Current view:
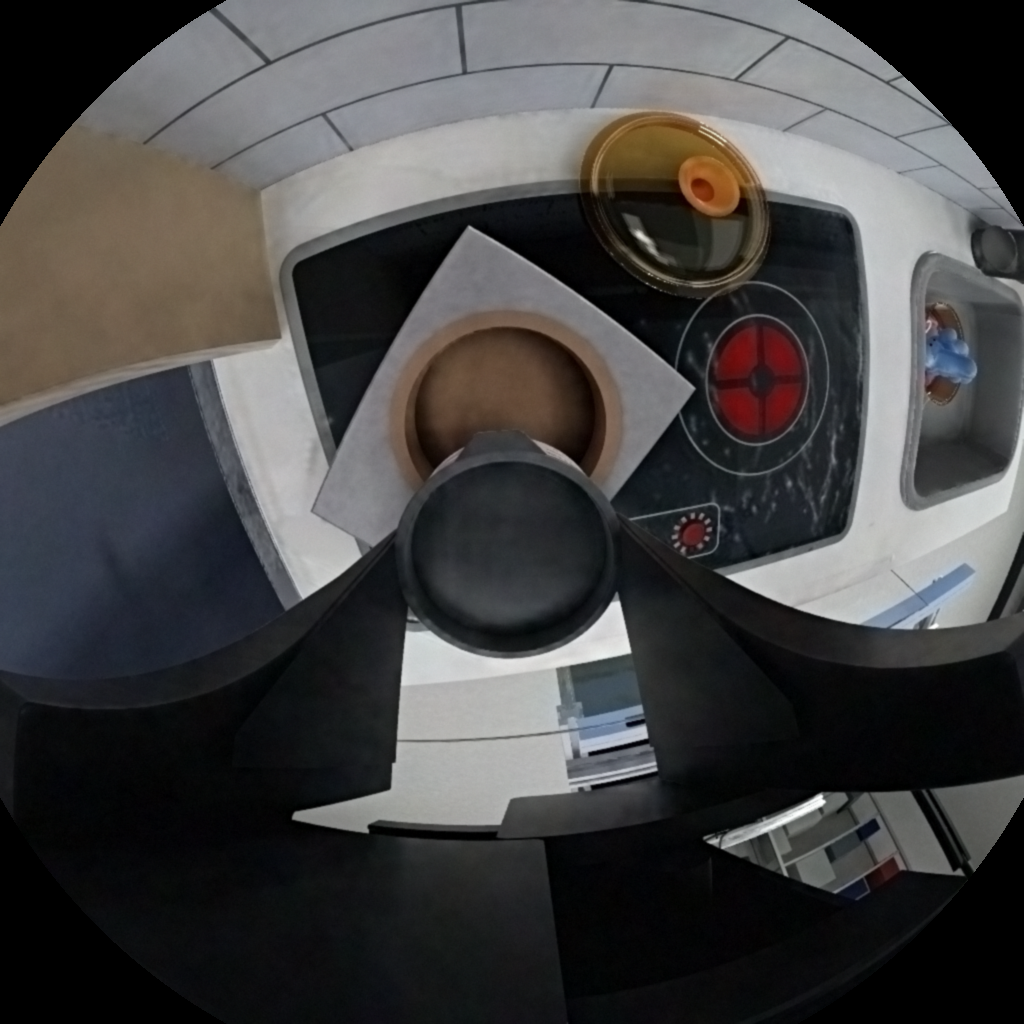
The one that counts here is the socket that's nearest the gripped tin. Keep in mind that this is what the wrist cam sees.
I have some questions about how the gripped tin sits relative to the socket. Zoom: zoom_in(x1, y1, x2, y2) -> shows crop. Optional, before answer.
zoom_in(230, 220, 760, 750)
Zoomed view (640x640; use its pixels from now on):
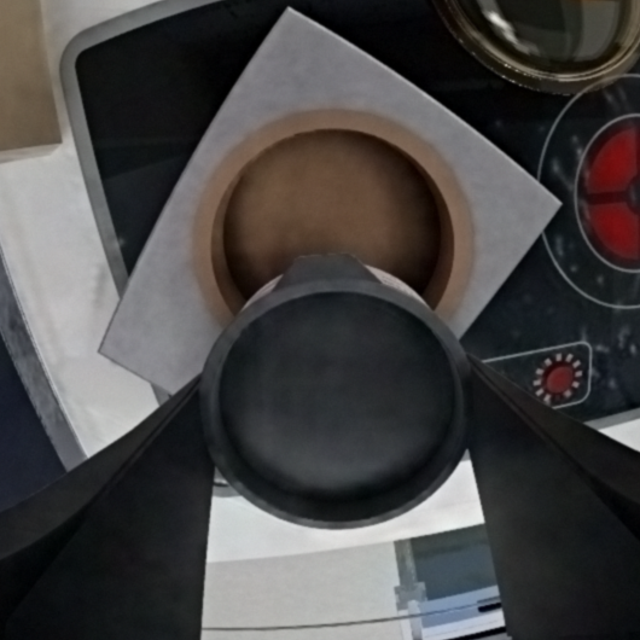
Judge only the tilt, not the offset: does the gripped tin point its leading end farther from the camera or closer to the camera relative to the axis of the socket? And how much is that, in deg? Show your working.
If it were straight, the gripped tin would be seen about 28° from end-on
It's seen about 21° from end-on
Its tail end leans 28 - 21 = 7° closer to the camera, so its leading end points farther from the camera
Answer: Farther, 7°
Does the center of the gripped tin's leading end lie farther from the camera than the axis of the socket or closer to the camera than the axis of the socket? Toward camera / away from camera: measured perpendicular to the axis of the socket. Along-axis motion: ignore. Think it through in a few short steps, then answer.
Leading end at (336, 375), socket at (332, 253)
Gap along the axis ≈ 8.6 mm
Pushed straight in, it lands at (335, 361)
Its miss has a component of 109.2 px farther from the camera
Scale that way ≈ 3.27 px/mm
Offset = 109.2 / 3.27 = 33.4 mm
Answer: Farther
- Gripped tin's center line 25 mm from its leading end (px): (337, 413)
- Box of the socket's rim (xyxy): [210, 128, 453, 364]
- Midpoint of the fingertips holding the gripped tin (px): (331, 373)
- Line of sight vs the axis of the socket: 14°
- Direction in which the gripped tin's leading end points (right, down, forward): [-0.02, -0.32, 0.95]
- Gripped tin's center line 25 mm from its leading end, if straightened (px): (338, 424)
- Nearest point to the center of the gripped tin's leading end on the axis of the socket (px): (333, 260)
